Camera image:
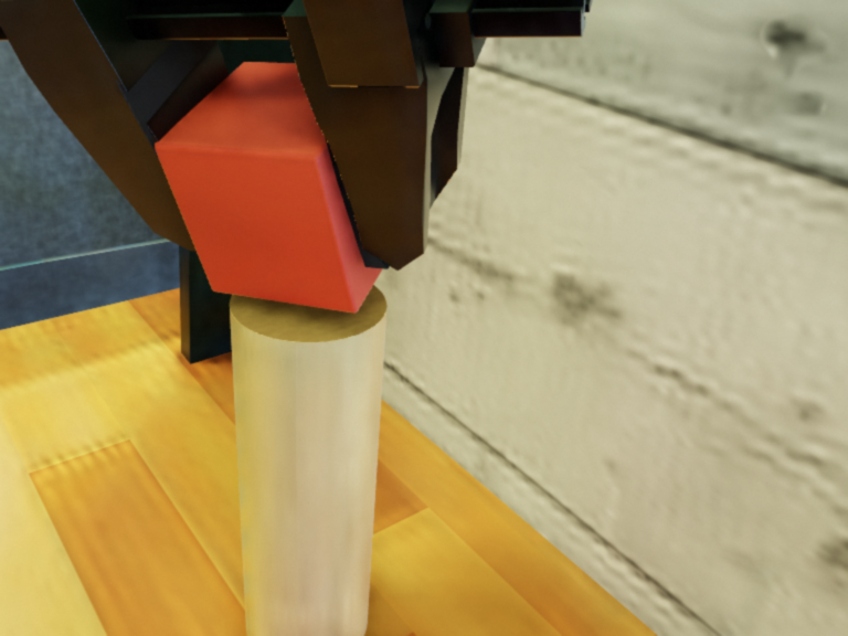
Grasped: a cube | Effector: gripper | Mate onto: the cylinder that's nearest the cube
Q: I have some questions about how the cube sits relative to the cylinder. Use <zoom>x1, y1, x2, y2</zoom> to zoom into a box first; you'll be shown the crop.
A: <zoom>100, 0, 520, 420</zoom>
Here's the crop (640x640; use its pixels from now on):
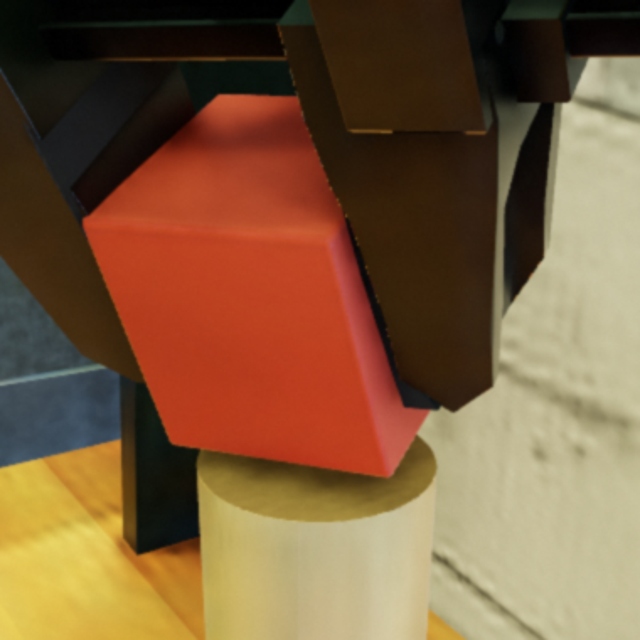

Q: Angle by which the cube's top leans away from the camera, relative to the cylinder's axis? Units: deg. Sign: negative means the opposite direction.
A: -12

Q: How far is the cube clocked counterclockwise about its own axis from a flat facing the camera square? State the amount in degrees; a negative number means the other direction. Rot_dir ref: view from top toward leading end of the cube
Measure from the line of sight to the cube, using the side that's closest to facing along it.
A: -36

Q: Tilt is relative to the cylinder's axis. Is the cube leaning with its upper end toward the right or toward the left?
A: Its upper end is leaning toward the left.

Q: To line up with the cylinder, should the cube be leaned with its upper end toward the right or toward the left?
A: Its upper end should be leaned toward the right.

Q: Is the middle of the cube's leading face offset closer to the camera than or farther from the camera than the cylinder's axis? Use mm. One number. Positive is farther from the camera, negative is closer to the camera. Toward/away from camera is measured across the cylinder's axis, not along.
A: 5

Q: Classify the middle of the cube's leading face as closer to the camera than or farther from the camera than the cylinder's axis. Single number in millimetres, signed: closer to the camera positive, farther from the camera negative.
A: -5

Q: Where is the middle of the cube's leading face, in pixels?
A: (332, 384)

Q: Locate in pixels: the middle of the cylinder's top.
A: (318, 460)

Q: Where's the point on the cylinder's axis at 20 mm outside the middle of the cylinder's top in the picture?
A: (319, 306)

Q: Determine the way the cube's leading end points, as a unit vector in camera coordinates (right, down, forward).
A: [0.14, 0.73, 0.67]

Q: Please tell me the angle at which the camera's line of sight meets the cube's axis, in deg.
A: 54 deg

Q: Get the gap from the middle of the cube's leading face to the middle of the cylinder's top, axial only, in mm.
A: 8 mm

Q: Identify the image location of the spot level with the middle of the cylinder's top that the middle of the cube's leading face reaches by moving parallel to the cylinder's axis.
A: (331, 442)
